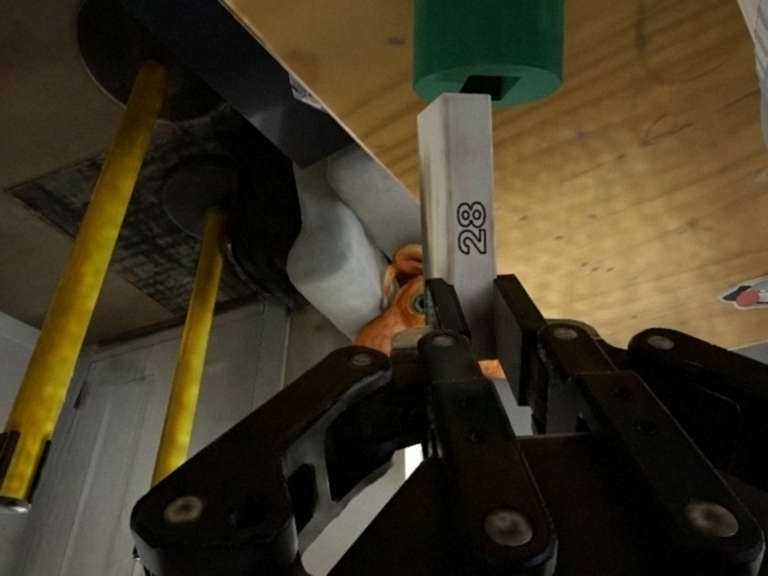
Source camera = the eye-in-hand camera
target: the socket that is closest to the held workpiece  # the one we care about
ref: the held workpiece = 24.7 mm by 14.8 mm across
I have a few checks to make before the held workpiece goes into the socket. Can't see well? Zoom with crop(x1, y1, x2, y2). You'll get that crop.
crop(240, 0, 640, 400)
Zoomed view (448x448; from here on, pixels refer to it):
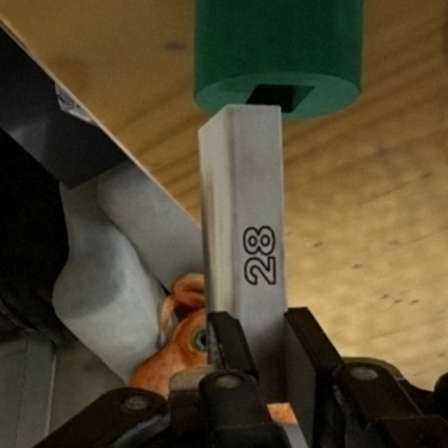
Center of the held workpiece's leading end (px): [237, 117]
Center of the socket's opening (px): [275, 99]
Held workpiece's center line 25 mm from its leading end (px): [240, 212]
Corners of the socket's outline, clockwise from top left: [257, 84], [316, 85], [291, 113], [240, 111]
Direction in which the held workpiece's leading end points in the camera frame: [-0.04, -1.00, -0.04]
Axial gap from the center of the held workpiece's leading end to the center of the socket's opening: 8.4 mm
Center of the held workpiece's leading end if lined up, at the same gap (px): [274, 129]
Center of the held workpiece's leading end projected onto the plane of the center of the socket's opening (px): [237, 85]

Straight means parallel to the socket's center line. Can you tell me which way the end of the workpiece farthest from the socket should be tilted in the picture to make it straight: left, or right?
Left

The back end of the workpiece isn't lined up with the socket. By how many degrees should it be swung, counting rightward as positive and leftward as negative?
-3°

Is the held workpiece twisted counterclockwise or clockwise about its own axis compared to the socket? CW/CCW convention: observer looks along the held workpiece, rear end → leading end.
Clockwise

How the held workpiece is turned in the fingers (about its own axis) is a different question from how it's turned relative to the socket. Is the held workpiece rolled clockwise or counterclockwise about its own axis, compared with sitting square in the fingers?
Clockwise

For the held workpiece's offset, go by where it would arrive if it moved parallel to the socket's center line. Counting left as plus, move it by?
-10.3 mm

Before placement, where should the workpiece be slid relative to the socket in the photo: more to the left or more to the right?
It should be slid more to the right.

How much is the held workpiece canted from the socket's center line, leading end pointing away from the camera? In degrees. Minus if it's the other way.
-1

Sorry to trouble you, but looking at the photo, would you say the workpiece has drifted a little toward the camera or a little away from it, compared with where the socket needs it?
toward

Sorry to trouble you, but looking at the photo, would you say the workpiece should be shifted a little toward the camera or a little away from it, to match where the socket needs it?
away
